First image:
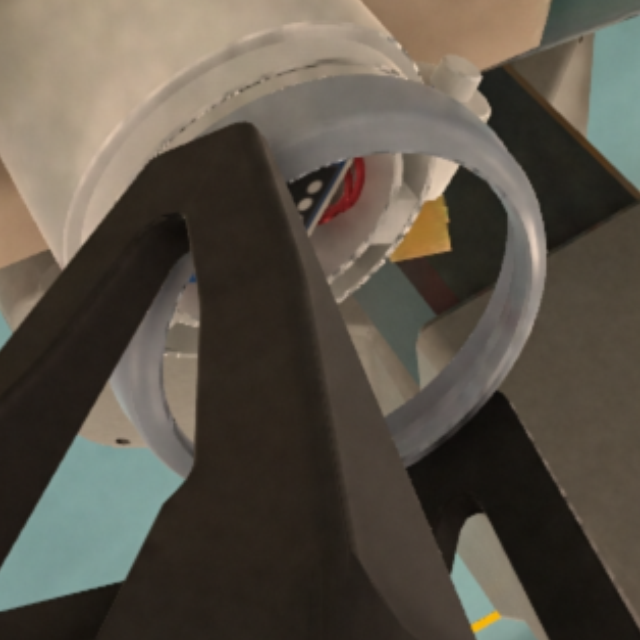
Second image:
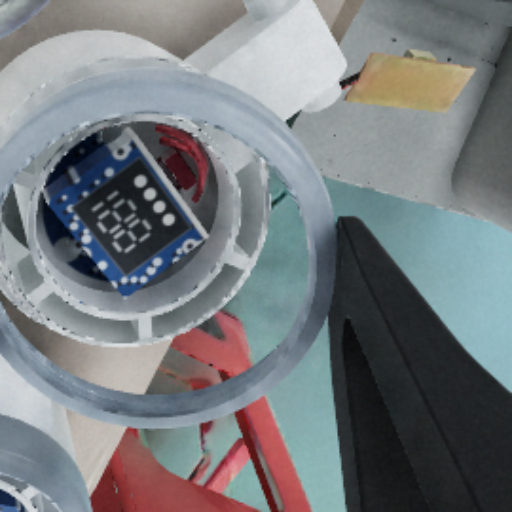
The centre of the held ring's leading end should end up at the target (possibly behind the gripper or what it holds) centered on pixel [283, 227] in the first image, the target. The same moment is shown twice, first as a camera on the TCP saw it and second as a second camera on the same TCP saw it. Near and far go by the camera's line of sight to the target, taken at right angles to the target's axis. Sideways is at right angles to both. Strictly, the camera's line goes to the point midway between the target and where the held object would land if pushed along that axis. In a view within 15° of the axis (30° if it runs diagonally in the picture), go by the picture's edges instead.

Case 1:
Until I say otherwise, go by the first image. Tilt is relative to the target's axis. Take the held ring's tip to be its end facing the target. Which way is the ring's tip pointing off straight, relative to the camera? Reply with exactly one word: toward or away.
away

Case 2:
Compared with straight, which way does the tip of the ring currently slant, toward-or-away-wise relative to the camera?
Away from the camera
